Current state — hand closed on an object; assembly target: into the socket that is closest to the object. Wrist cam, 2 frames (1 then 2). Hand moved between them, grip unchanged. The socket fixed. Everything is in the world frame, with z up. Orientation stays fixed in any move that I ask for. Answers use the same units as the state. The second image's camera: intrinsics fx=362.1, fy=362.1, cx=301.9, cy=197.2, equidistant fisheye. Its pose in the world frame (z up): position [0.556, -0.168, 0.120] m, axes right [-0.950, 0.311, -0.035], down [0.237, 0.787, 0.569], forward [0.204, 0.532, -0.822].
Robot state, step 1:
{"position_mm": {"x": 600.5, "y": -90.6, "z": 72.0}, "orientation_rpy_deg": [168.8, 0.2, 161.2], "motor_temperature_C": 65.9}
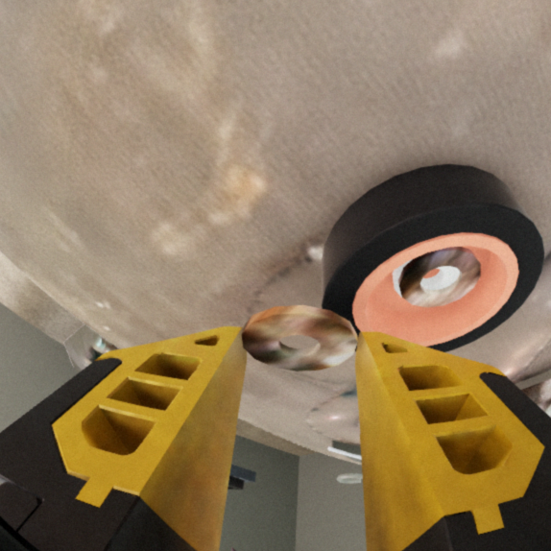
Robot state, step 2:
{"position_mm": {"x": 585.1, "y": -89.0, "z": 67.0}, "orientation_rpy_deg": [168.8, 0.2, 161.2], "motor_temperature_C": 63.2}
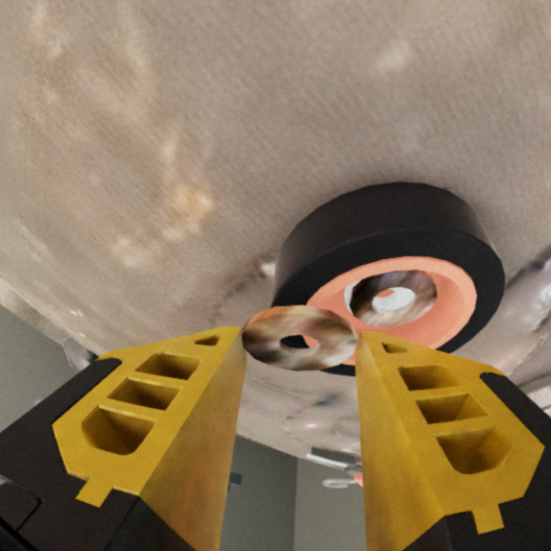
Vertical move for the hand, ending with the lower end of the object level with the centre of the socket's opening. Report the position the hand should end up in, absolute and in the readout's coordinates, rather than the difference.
{"x": 585.1, "y": -89.0, "z": 59.2}
